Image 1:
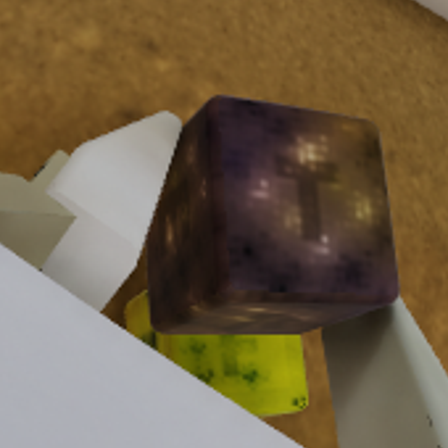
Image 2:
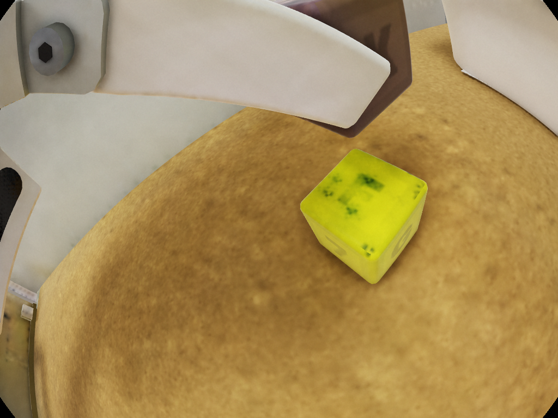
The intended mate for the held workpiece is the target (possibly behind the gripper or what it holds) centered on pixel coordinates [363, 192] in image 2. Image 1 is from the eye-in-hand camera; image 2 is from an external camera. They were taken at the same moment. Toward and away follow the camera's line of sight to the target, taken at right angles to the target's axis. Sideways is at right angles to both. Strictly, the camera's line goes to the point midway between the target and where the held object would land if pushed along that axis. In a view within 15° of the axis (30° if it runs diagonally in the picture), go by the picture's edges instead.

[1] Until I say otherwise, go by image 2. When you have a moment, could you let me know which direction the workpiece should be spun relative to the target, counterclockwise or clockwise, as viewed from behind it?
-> Counterclockwise
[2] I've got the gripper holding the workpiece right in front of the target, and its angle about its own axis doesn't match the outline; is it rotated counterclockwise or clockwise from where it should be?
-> It's rotated 2° clockwise from where it should be.
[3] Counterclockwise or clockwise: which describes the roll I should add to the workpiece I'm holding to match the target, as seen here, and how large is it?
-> Counterclockwise, 2°.
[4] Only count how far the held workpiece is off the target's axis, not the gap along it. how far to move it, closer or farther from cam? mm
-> closer, 22 mm
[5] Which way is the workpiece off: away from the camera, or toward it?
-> away
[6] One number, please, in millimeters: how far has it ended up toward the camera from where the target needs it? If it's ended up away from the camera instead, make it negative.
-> -22 mm
